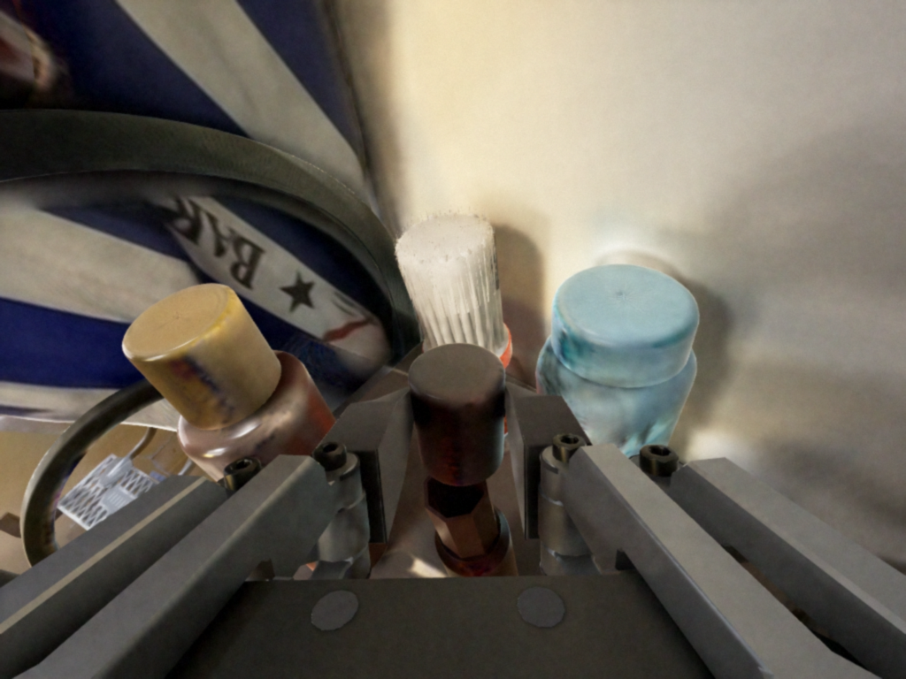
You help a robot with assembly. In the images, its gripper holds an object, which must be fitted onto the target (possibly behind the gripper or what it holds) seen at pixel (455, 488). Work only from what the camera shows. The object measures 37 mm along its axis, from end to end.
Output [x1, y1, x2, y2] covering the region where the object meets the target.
[340, 320, 590, 570]
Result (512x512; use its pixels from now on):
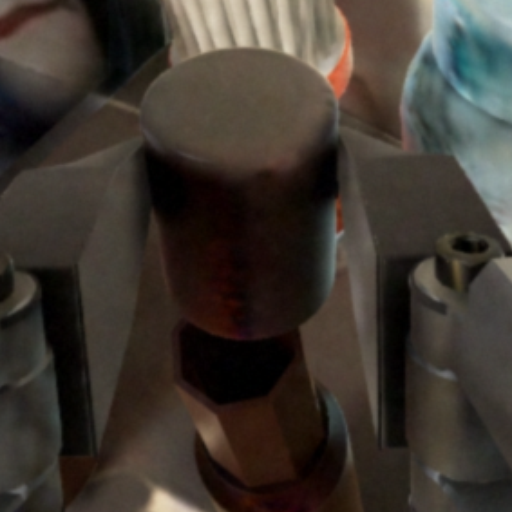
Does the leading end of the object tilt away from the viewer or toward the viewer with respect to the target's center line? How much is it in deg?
7° toward
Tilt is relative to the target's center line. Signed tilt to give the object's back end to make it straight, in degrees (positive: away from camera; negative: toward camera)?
-7°
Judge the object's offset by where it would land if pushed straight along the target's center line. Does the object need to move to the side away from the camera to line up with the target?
No
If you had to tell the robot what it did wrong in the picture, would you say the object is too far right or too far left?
I'd say it's too far right.
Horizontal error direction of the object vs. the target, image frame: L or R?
R
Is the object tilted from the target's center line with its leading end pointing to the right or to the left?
Left
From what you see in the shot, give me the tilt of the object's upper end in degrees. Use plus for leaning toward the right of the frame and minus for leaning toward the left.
8°
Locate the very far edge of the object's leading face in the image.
(226, 208)
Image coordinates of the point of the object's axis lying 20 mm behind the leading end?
(241, 182)
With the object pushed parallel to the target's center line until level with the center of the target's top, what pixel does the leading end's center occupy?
(258, 297)
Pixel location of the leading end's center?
(249, 267)
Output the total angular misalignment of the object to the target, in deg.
11
